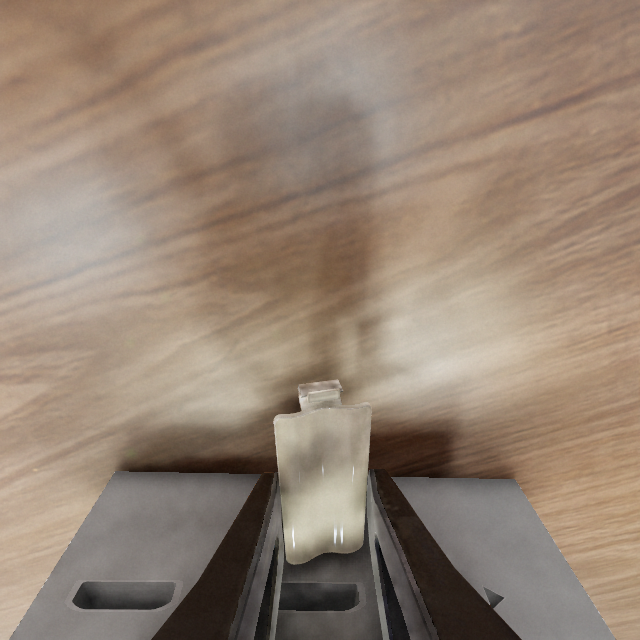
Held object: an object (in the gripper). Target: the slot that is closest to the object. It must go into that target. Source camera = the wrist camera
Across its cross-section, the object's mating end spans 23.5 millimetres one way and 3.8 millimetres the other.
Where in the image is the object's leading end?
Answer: [325, 555]
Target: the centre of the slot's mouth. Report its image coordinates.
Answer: [312, 596]
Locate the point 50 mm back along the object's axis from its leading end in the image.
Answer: [323, 429]
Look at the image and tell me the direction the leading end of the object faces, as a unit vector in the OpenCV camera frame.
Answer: [0.01, 0.90, 0.43]
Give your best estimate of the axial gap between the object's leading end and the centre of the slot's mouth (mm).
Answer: 3 mm
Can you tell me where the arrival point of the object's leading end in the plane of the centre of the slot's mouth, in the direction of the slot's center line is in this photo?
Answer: [324, 561]
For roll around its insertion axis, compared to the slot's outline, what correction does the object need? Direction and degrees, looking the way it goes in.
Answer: Clockwise 10°
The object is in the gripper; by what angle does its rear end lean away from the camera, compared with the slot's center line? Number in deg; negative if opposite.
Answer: 0
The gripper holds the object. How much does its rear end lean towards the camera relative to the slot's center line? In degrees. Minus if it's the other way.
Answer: 0
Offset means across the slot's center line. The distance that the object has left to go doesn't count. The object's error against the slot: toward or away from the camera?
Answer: Away
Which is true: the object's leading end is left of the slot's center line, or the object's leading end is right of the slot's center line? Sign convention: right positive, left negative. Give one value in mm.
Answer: 3
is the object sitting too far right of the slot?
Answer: yes
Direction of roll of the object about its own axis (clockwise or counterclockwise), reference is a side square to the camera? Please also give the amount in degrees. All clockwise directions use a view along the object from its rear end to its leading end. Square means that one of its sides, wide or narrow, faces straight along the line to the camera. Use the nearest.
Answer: Counterclockwise, 12 degrees
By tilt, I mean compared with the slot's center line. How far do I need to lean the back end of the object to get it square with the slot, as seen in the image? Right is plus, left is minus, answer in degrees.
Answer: 4°
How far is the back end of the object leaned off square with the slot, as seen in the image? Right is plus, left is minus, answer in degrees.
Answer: -4°
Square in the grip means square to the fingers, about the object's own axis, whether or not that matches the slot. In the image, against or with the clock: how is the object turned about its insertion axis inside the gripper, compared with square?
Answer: against the clock
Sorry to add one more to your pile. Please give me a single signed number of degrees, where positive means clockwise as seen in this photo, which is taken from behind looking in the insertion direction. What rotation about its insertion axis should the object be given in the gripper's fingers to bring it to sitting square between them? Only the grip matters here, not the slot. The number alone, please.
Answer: 10
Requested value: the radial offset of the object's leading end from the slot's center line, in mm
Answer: 10 mm
